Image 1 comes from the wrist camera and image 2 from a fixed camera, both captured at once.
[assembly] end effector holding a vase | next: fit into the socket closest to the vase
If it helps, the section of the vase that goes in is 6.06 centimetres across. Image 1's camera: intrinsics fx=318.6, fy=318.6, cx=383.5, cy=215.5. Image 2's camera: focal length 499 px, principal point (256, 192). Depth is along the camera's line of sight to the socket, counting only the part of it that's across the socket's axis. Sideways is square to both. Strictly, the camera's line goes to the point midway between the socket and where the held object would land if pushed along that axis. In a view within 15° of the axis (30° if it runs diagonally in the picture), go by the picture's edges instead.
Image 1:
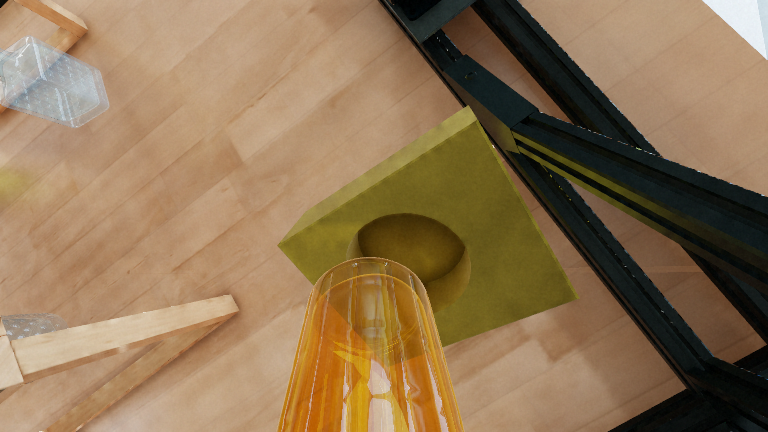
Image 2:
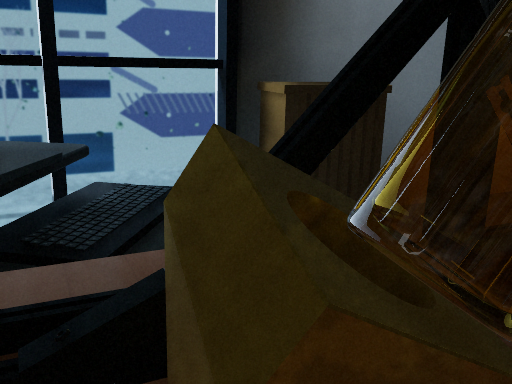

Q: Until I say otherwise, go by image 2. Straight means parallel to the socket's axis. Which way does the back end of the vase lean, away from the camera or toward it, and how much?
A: Away from the camera, 11 degrees.
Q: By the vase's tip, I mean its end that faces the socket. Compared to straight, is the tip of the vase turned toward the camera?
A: Yes
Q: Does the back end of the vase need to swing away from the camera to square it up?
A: No
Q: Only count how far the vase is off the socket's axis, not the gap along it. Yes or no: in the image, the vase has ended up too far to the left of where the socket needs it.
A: No
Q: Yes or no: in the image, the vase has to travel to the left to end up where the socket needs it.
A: Yes
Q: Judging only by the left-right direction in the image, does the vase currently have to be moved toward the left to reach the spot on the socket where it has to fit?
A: Yes
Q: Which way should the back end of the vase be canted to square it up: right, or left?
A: It should be canted right.
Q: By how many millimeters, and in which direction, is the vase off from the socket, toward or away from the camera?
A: 13.8 mm toward the camera
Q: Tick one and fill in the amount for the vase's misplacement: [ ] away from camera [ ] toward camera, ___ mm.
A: Toward camera, 13.8 mm
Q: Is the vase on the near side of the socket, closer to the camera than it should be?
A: Yes
